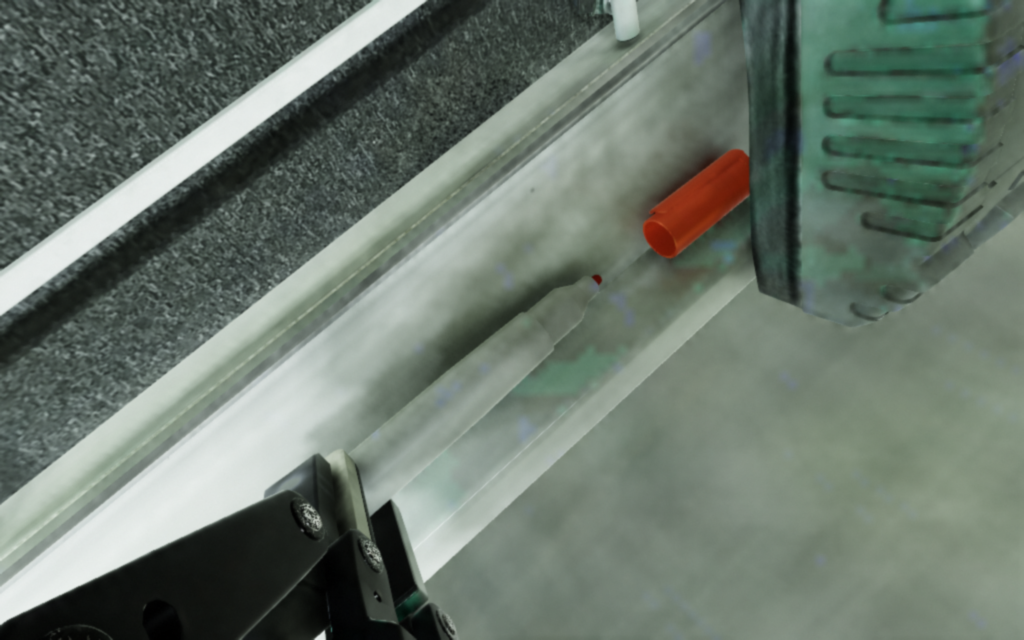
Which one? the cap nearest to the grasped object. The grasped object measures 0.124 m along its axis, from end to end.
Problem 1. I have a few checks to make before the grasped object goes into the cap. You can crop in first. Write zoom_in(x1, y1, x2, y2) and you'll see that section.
zoom_in(520, 180, 700, 360)
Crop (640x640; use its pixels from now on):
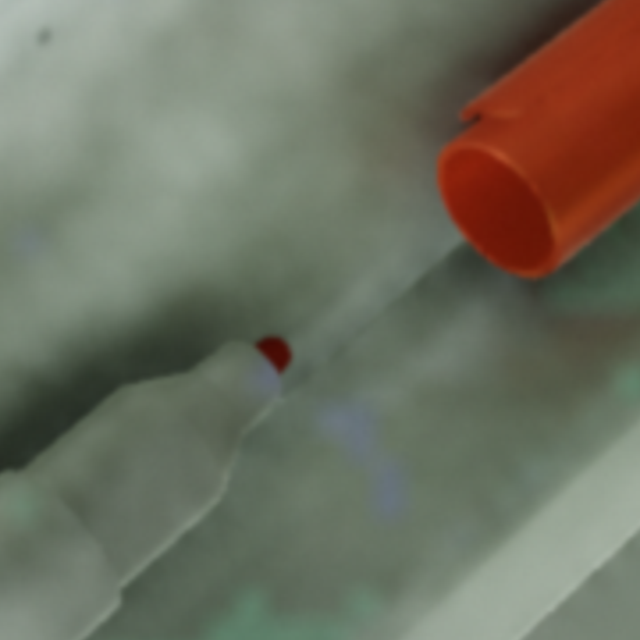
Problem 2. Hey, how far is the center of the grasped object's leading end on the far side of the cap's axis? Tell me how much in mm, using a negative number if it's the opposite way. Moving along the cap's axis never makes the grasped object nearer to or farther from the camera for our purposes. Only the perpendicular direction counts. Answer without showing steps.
2.2
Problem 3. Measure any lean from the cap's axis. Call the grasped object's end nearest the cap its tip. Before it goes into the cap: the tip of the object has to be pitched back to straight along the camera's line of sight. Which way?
Toward the lens
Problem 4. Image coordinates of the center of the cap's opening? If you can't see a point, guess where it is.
[497, 210]
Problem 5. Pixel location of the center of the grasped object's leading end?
[283, 345]
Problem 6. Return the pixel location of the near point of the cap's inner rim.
[529, 185]
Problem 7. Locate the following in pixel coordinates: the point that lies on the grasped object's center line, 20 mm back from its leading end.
[137, 472]
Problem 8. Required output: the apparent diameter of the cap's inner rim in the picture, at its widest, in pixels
145
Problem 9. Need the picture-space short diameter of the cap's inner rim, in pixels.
78
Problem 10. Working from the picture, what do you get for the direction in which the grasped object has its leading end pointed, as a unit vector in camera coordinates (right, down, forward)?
[0.73, -0.61, 0.31]
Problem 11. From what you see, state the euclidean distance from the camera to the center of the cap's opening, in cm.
17.7 cm
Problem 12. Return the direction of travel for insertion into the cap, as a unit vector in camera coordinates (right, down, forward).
[0.78, -0.59, 0.21]
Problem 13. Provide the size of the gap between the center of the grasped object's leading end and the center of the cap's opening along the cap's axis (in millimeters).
25.0
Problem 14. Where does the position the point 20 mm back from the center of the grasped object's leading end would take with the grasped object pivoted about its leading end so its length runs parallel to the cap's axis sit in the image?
[124, 469]
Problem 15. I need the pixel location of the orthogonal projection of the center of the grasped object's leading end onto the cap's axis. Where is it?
[306, 359]
